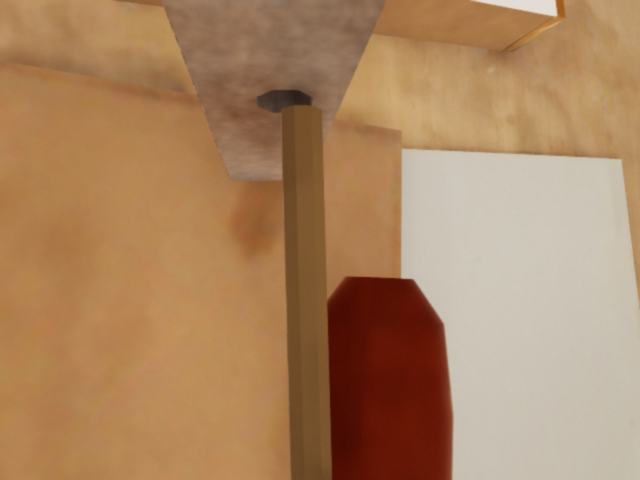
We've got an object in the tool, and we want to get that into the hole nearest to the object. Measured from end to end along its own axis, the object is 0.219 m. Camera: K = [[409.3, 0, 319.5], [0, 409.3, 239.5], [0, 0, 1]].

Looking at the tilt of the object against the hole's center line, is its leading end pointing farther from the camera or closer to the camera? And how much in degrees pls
4.6° closer

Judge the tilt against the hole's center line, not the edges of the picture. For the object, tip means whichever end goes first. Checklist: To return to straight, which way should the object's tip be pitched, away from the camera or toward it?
The tip should be pitched 4.6° away from the camera.

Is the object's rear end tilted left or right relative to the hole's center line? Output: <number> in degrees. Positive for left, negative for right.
0.4

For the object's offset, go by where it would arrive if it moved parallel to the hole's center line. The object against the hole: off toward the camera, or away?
toward the camera

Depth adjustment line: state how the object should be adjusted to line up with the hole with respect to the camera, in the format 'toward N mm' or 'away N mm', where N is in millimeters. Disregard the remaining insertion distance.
away 4.1 mm

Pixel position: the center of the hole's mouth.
[284, 102]

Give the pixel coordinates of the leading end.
[300, 111]

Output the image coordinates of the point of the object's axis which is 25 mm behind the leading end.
[304, 229]

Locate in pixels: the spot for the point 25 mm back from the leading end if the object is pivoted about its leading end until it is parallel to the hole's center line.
[305, 228]

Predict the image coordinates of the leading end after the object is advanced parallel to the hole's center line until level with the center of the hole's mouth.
[300, 93]
